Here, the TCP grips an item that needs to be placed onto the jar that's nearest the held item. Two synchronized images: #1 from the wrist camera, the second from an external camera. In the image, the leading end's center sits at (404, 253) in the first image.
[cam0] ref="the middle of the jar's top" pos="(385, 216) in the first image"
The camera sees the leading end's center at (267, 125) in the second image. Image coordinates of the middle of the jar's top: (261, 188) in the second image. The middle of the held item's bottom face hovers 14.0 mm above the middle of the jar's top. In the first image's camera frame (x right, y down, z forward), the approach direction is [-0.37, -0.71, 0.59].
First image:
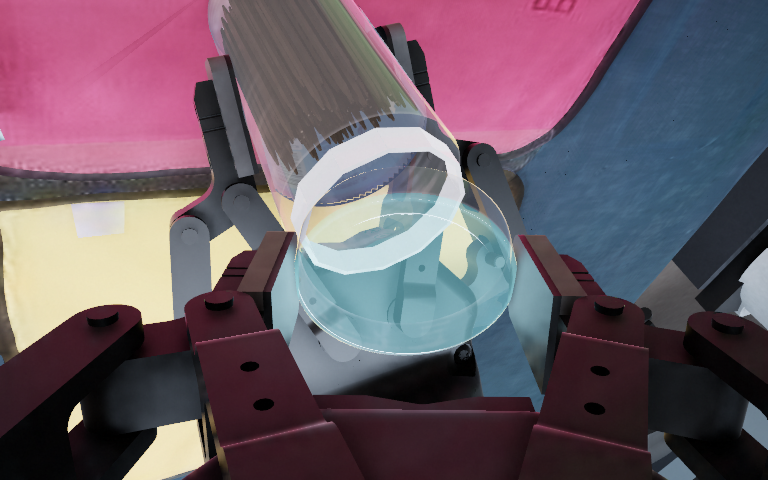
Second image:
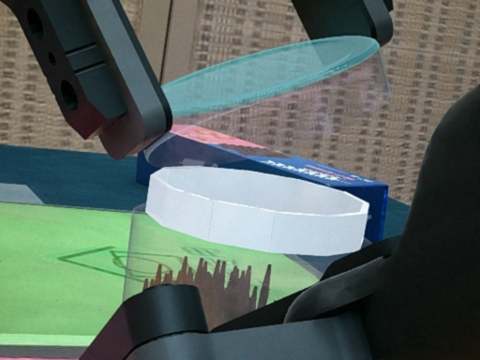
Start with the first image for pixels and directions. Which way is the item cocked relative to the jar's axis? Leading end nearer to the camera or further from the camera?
further
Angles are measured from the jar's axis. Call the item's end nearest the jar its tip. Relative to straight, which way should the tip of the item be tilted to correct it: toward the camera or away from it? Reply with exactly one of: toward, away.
toward
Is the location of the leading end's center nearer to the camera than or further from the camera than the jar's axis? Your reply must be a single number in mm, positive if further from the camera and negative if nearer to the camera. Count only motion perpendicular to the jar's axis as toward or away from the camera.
-0.6
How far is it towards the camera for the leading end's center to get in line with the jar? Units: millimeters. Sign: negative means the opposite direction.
-0.6
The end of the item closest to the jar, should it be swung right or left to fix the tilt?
It should be swung left.
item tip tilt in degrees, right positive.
18
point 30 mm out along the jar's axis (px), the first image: (431, 301)
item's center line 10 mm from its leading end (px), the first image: (404, 280)
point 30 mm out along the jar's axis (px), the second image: (282, 52)
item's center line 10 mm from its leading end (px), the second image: (255, 81)
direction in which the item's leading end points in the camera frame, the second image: [0.26, 0.93, 0.24]
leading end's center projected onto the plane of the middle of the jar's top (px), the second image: (258, 188)
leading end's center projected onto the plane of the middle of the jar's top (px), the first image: (383, 215)
